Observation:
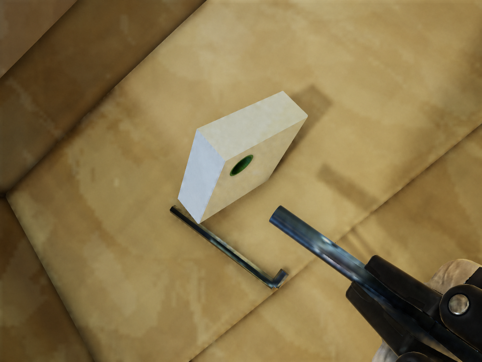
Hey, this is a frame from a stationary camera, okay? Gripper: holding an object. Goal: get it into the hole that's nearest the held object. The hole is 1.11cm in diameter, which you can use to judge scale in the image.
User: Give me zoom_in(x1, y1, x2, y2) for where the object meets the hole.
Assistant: zoom_in(200, 140, 360, 300)
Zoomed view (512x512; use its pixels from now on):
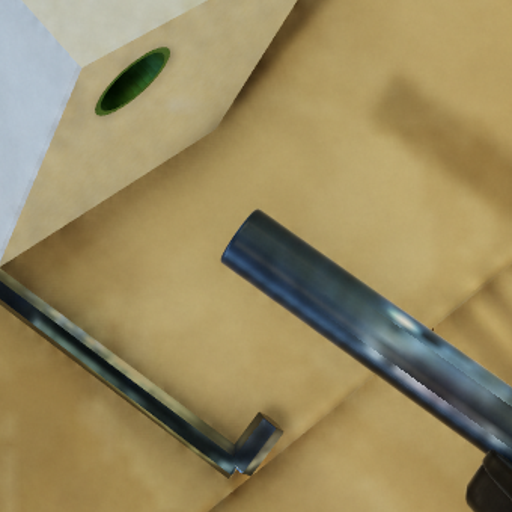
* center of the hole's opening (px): (132, 81)
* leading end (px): (238, 234)
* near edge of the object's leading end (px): (235, 231)
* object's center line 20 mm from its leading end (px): (371, 329)
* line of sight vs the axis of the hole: 73 degrees
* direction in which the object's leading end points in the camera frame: [-0.80, -0.56, 0.22]
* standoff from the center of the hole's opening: 25 mm
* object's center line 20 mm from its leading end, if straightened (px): (347, 357)
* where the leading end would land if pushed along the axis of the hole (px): (115, 95)
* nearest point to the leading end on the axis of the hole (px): (255, 219)
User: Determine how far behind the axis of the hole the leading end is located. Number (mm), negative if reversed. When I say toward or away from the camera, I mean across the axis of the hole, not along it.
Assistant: -1
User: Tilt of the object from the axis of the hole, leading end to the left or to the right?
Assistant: left
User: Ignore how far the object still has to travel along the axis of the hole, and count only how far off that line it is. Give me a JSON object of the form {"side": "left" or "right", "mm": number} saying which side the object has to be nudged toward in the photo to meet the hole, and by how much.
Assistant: {"side": "right", "mm": 3}
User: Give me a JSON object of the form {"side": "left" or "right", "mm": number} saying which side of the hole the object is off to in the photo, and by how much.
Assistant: {"side": "left", "mm": 3}
